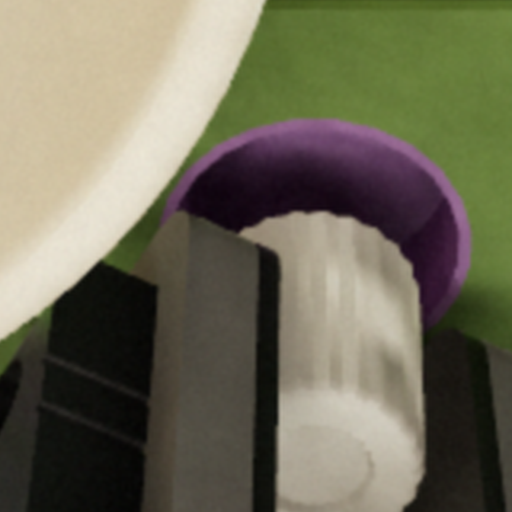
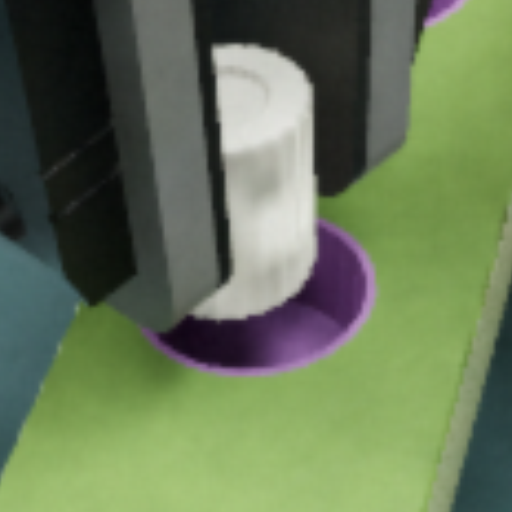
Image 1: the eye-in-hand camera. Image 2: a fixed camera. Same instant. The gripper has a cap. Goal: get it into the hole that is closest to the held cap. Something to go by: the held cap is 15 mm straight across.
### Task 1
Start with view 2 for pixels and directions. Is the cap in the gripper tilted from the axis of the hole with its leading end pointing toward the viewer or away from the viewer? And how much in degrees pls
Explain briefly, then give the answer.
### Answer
Leading end at (229, 261)
10 mm back along its center line: (225, 174)
If it were straight, that would be at (226, 172)
The difference has a component of 1.3 px toward the viewer
At about 7.77 px/mm, that's 1.3 / 7.77 = 0.2 mm
Its rear end leans asin(0.2 / 10) = 1° that way, so its leading end points away from the viewer
Answer: 1° away
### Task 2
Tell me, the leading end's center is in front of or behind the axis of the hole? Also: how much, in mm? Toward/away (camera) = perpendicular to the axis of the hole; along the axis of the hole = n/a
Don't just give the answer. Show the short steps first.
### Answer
View 2: leading end at (229, 261), hole at (252, 288)
View 1: leading end at (309, 295), hole at (314, 248)
Let g be the gap along the axis, d the offset away from view 2's camera, and s the offset to the right in view 2
s ≈ -2.0 mm
In view 2 it looks 2.5 mm out along the axis: 0.73 g + 0.69 d + 0.01 s = 2.5
In view 1 it looks -0.3 mm across the axis (right is positive): -0.96 d - 0.28 s = -0.3
Solving: g = 2.6 mm, d = 0.9 mm
Answer: 0.9 mm behind
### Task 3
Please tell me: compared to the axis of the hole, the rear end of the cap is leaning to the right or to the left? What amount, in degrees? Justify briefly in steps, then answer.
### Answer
Leading end at (229, 261)
10 mm back along its center line: (225, 174)
If it were straight, that would be at (226, 172)
The difference has a component of 0.9 px to the left
At about 12.02 px/mm, that's 0.9 / 12.02 = 0.1 mm
Its rear end leans asin(0.1 / 10) = 1° that way, so its leading end points to the right
Answer: 1° left
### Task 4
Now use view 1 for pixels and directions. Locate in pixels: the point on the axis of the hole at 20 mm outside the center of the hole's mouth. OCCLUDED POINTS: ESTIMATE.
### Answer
(314, 440)
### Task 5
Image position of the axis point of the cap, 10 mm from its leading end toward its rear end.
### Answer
(312, 390)
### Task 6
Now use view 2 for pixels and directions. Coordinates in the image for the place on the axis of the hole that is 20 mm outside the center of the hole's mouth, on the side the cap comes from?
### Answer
(249, 104)
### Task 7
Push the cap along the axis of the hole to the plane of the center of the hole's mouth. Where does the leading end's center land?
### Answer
(230, 283)
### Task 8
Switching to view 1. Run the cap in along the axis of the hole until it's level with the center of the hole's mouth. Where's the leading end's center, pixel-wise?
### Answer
(309, 272)
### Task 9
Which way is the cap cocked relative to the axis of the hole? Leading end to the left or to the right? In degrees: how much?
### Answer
1° left
